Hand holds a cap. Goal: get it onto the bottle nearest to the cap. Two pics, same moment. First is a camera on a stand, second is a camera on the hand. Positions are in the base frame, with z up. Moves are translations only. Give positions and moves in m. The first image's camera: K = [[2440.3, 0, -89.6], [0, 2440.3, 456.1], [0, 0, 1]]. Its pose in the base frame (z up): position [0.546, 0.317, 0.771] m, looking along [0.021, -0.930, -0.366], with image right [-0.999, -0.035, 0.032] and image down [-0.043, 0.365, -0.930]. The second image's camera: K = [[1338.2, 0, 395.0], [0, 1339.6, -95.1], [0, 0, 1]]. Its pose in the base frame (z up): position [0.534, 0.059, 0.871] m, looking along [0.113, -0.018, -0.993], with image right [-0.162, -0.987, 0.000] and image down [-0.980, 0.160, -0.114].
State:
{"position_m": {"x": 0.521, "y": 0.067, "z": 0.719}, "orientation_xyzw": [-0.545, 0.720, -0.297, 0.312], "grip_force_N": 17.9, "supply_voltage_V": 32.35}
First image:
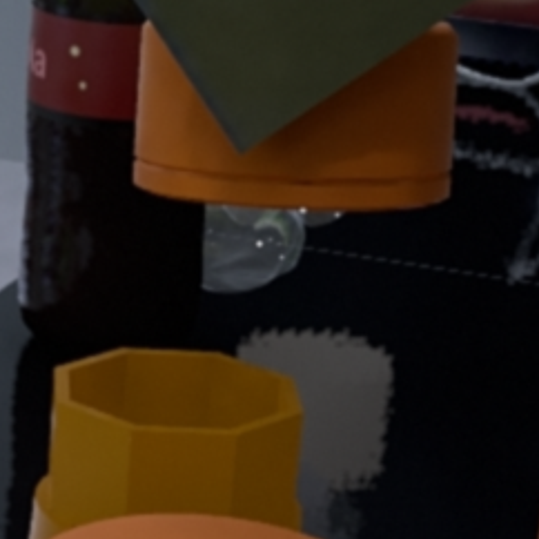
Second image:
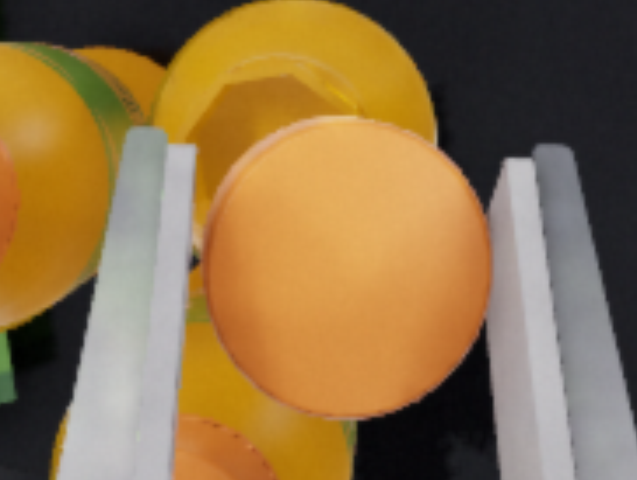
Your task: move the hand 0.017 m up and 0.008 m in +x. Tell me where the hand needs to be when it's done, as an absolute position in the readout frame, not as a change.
{"x": 0.529, "y": 0.067, "z": 0.736}
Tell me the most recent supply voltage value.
32.35 V
